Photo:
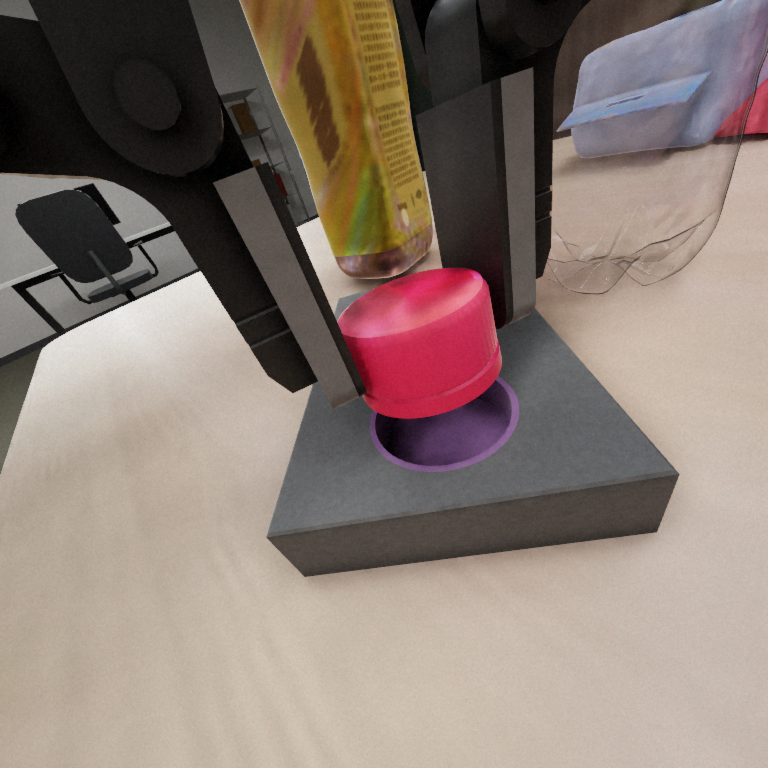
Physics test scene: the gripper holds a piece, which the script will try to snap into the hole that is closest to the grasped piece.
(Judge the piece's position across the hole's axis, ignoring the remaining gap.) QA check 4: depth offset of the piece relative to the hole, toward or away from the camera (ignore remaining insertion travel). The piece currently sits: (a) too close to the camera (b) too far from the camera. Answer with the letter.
a

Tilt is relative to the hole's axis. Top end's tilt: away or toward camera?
away

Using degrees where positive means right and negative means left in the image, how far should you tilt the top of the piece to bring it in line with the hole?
2°

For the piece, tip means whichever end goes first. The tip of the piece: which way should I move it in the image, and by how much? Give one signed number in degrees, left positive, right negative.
2°
